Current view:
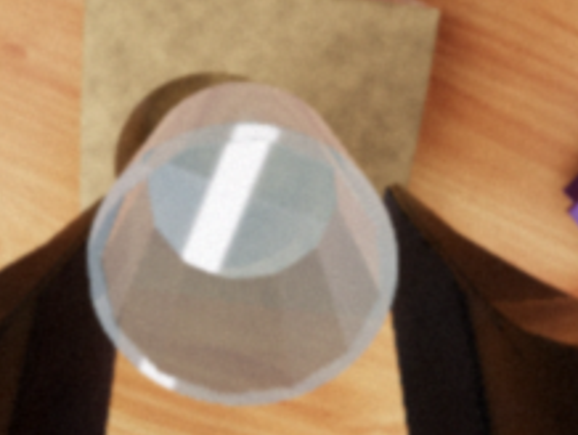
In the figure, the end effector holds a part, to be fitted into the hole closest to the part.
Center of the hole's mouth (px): (216, 175)
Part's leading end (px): (242, 184)
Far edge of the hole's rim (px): (190, 262)
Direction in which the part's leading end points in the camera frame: [0.02, -0.20, 0.98]
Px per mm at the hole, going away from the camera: 3.1
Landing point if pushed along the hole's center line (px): (244, 178)
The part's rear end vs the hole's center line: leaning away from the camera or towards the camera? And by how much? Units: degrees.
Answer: Towards, 8 degrees
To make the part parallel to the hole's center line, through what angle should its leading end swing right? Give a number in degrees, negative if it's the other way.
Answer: 3
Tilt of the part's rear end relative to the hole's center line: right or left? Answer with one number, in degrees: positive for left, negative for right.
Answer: -3
